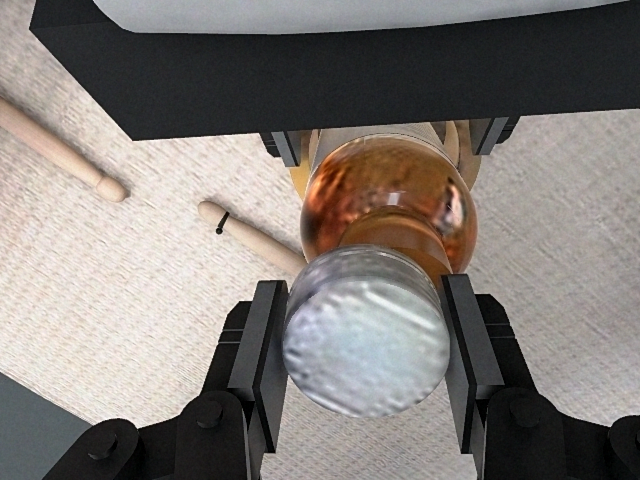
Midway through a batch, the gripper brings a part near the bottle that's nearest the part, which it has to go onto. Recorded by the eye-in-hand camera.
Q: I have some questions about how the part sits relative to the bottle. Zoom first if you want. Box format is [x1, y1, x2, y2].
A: [220, 170, 530, 480]
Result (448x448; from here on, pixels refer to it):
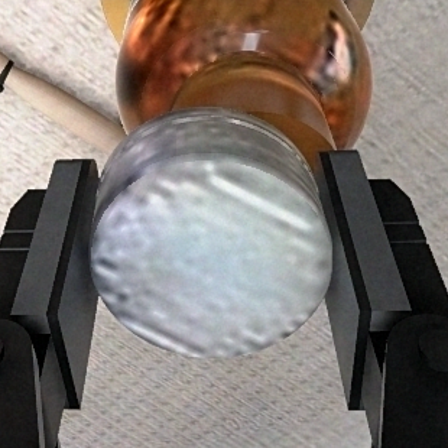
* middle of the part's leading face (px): (206, 206)
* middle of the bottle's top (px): (254, 189)
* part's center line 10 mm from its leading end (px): (206, 236)
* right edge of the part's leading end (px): (317, 204)
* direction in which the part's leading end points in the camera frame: [0.08, -0.39, 0.92]
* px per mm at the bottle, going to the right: 5.3
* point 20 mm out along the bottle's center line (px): (259, 258)
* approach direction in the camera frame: [0.09, -0.46, 0.88]
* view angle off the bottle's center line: 34.8°
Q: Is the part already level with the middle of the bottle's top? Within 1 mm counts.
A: no
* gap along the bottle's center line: 6 mm
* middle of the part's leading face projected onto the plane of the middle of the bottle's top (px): (206, 188)
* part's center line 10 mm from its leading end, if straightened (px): (205, 240)
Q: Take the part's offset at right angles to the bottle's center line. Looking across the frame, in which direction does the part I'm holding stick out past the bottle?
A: To the left.
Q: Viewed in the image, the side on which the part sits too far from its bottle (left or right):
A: Left
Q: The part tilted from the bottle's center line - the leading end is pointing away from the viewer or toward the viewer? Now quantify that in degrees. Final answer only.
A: 4.4° away
